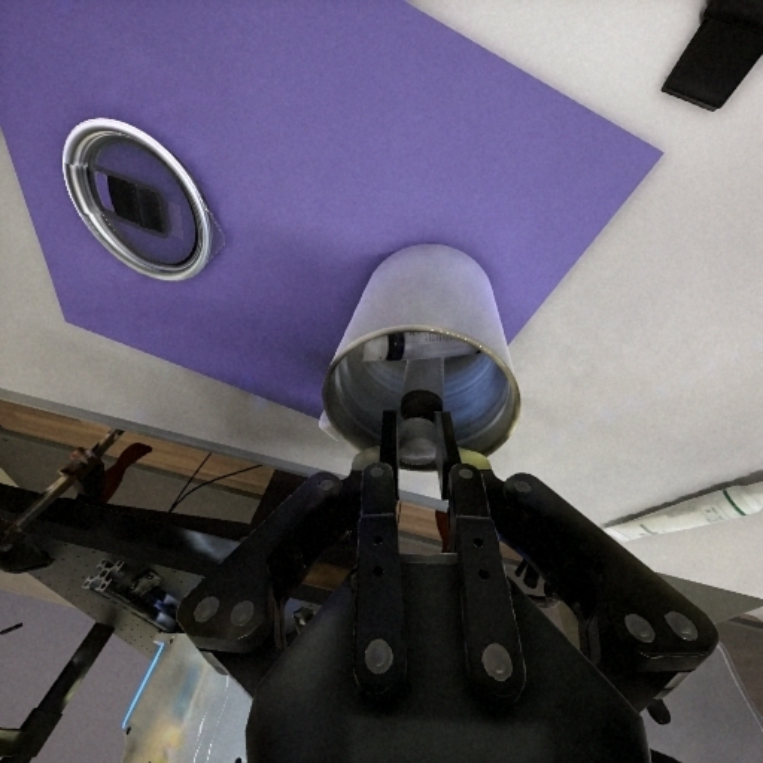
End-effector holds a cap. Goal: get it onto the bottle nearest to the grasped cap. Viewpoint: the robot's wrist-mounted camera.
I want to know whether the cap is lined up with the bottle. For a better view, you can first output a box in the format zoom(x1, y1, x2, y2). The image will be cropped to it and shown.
zoom(370, 350, 520, 500)
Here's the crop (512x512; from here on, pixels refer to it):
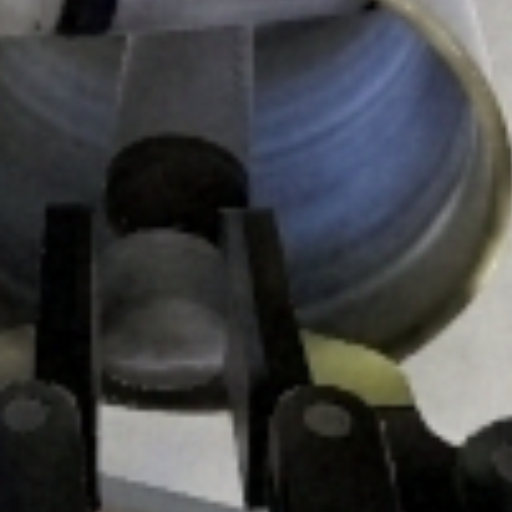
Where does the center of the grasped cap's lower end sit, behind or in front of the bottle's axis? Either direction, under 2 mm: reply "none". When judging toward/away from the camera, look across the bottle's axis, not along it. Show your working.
Leading end at (159, 277), bottle at (171, 251)
Gap along the axis ≈ 4.8 mm
Pushed straight on, it lands at (161, 254)
Its miss has a component of 3.4 px away from the viewer
Scale that way ≈ 4.46 px/mm
Offset = 3.4 / 4.46 = 0.8 mm
=> none
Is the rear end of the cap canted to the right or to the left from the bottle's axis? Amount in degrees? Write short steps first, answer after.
Leading end at (159, 277)
10 mm back along its center line: (162, 329)
If it were straight, that would be at (155, 328)
The difference has a component of 7.3 px to the right
At about 6.92 px/mm, that's 7.3 / 6.92 = 1.1 mm
Its rear end leans asin(1.1 / 10) = 6° that way, so its leading end points to the left
=> right, 6°
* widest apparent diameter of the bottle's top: 104 px
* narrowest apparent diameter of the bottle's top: 72 px
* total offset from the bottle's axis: 1.6 mm
